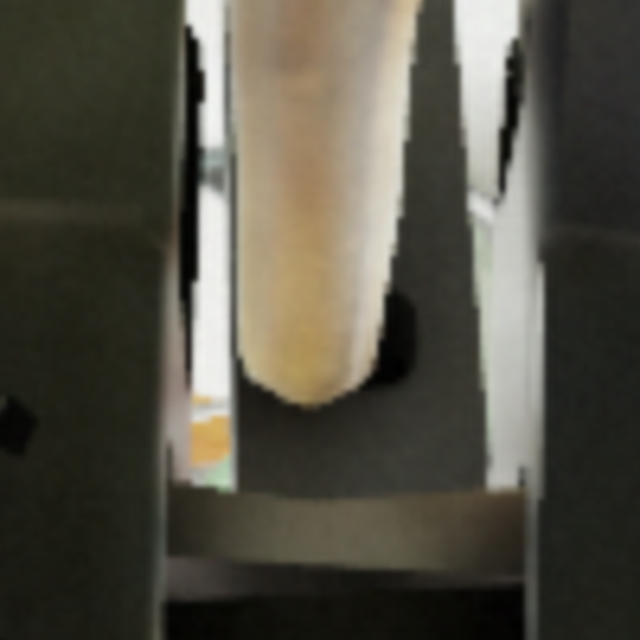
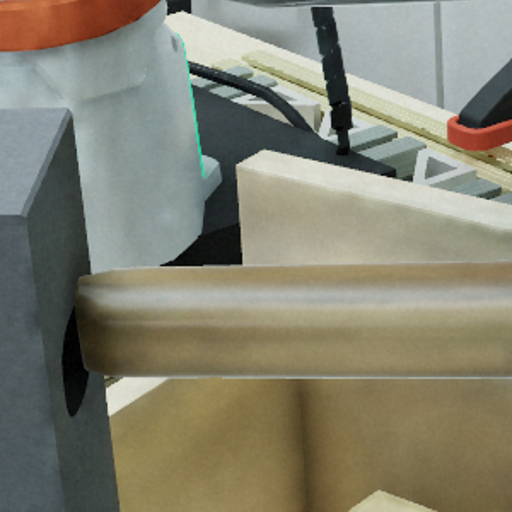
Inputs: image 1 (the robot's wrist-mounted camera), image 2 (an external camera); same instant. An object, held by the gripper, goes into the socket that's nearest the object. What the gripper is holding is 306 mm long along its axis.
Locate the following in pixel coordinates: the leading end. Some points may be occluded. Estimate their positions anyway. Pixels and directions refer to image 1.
(308, 352)
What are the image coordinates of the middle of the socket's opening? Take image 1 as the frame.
(347, 334)
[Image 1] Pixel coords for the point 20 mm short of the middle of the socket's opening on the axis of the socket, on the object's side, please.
(355, 270)
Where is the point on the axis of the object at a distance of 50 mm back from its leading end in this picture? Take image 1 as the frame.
(319, 187)
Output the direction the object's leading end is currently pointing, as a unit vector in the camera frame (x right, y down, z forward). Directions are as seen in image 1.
[0.03, 0.48, 0.87]
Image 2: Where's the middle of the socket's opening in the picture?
(76, 356)
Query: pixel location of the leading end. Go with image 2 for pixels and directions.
(83, 323)
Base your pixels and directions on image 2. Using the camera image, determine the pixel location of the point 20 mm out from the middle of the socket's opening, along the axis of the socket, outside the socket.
(224, 360)
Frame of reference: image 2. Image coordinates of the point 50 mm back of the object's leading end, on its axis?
(463, 322)
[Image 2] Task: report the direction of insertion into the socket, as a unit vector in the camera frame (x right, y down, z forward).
[-0.95, 0.02, 0.32]
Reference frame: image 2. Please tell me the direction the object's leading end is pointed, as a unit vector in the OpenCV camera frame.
[-0.95, 0.04, 0.32]
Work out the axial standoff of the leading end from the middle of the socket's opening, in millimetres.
0.3 mm
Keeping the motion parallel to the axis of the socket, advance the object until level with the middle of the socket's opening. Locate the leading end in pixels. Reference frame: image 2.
(81, 323)
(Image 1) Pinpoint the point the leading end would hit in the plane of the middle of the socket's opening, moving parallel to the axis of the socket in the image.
(308, 353)
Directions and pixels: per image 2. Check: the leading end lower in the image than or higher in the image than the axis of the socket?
higher
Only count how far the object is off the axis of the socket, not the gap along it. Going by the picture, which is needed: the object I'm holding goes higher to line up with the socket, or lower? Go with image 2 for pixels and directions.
lower
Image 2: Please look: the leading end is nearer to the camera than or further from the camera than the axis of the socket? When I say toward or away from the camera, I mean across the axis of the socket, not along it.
further
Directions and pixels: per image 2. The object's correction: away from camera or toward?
Toward the camera.
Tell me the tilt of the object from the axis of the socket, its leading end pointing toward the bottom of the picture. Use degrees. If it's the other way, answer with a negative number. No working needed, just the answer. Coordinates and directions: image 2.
1
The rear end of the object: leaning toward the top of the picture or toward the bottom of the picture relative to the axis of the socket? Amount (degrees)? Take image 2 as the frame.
up, 1°
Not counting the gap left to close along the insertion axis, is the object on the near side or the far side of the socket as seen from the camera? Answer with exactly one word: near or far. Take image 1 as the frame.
near
